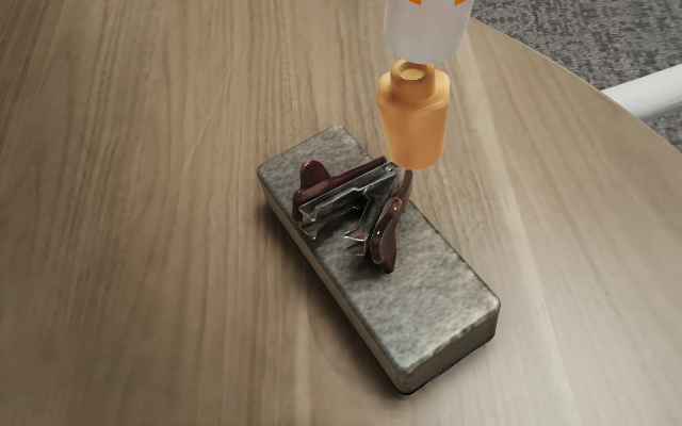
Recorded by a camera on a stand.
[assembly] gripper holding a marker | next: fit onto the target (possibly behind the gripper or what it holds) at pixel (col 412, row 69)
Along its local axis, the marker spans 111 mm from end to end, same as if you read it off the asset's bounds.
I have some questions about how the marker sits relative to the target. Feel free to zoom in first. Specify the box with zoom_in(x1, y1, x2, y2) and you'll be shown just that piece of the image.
zoom_in(360, 0, 500, 140)
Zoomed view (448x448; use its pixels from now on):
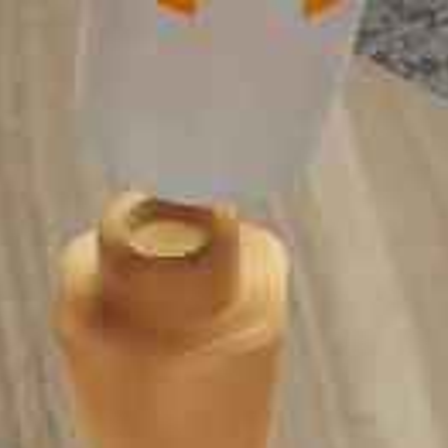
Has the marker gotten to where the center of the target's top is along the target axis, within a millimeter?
No
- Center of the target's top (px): (167, 224)
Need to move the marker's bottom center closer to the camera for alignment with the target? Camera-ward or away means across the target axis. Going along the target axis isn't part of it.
No
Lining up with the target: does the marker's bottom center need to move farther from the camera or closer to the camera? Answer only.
Farther
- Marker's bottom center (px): (201, 109)
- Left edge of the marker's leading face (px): (74, 105)
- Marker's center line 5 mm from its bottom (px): (211, 55)
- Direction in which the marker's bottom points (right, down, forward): [-0.01, 0.44, 0.90]
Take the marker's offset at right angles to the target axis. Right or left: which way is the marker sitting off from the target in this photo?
right
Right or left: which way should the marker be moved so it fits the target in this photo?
left
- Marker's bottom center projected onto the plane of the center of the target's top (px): (203, 247)
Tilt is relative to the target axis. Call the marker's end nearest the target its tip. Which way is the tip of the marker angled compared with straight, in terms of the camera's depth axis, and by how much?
Away from the camera, 8°
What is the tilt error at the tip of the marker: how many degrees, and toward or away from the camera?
8° away from the camera
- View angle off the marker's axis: 44°
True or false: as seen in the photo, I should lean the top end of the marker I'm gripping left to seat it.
True
